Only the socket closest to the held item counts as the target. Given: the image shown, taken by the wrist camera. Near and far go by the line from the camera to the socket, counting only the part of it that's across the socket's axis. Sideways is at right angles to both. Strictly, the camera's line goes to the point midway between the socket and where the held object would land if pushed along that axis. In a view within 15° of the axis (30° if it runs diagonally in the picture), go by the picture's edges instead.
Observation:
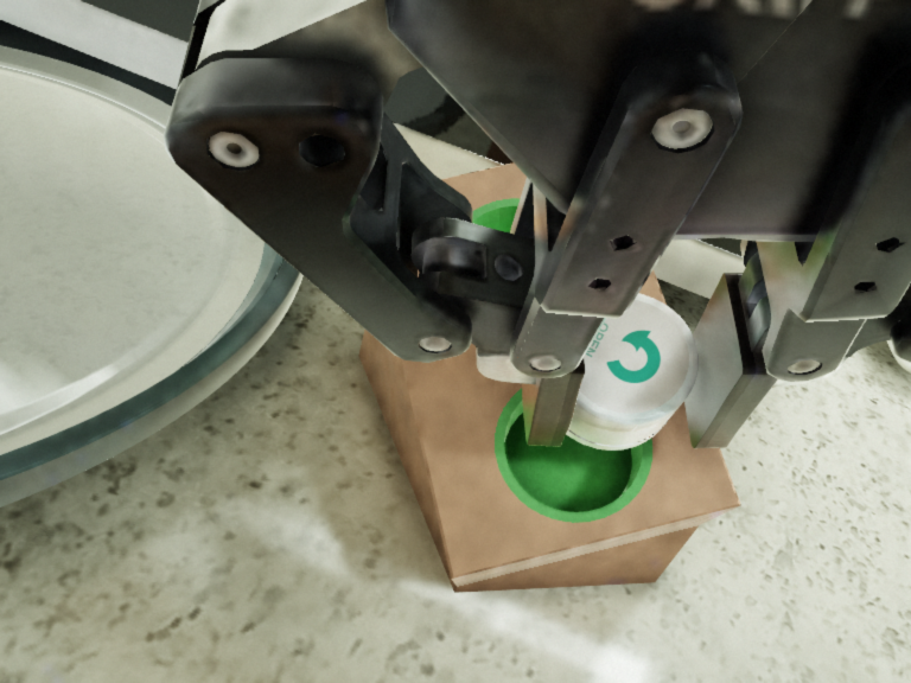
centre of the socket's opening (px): [573, 444]
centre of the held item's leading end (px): [607, 387]
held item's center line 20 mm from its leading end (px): [623, 358]
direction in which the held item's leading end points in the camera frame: [0.02, 0.36, 0.93]

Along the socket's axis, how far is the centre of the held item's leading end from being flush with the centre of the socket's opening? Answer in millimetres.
Hard to tell from nearly end-on: probably 0 to 16 mm. A side view would help.
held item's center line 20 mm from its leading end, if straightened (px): [621, 358]
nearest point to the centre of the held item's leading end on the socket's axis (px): [576, 438]
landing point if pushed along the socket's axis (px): [603, 394]

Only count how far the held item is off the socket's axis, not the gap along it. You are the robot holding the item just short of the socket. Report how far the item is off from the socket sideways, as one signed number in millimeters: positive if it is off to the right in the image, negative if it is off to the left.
+1 mm

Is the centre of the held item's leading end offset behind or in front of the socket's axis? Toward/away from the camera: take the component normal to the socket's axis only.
behind

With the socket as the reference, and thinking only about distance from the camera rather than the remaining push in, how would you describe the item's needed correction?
Closer to the camera
